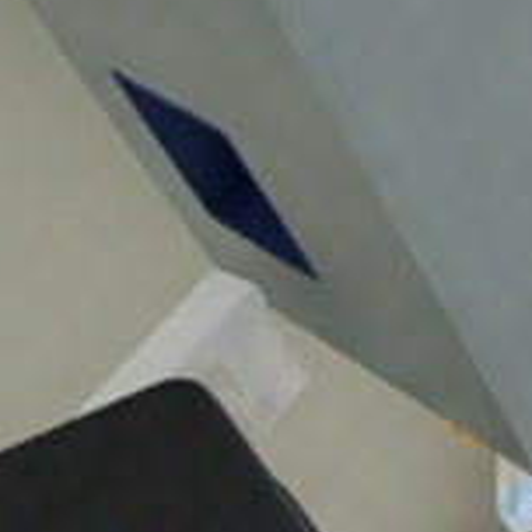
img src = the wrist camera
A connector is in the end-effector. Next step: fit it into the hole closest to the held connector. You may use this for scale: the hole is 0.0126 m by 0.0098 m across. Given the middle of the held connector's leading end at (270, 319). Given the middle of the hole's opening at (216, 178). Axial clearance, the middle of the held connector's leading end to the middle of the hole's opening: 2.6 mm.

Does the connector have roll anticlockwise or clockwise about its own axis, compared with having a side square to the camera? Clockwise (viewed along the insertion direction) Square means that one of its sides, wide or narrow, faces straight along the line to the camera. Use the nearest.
clockwise
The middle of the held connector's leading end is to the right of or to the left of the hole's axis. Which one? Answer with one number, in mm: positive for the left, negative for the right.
-8
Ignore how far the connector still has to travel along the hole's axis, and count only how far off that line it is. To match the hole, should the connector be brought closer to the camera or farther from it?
Closer
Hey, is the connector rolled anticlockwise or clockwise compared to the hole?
anticlockwise
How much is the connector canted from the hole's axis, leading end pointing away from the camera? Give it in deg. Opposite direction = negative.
1
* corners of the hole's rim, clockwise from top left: (113, 74), (224, 135), (317, 280), (210, 214)
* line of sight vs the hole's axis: 77 degrees
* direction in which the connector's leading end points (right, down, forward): [0.68, -0.71, 0.17]
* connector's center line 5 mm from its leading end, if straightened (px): (211, 381)
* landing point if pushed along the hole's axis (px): (300, 287)
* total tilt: 1 degree
